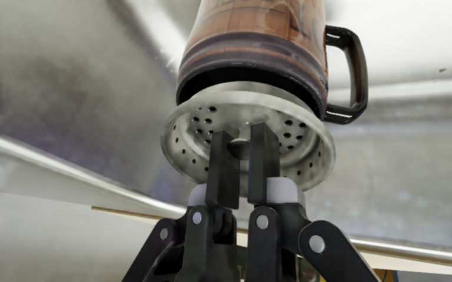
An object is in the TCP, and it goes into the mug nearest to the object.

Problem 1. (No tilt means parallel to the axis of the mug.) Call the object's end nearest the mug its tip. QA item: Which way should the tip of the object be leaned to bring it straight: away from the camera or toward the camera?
The tip should be leaned 11° toward the camera.

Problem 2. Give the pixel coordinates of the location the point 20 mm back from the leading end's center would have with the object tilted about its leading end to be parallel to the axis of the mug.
(242, 160)

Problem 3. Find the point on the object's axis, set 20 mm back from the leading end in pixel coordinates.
(243, 157)

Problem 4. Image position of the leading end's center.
(247, 127)

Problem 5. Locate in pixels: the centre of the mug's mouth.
(246, 118)

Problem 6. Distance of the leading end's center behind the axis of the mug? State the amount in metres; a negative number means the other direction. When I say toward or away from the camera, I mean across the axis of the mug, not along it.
-0.0061

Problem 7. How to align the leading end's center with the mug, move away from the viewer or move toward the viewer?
Away

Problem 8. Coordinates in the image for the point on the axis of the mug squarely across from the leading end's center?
(244, 132)

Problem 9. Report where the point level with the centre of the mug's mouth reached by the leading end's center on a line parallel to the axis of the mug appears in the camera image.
(249, 113)

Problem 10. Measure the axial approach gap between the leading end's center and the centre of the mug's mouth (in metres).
0.0093 m
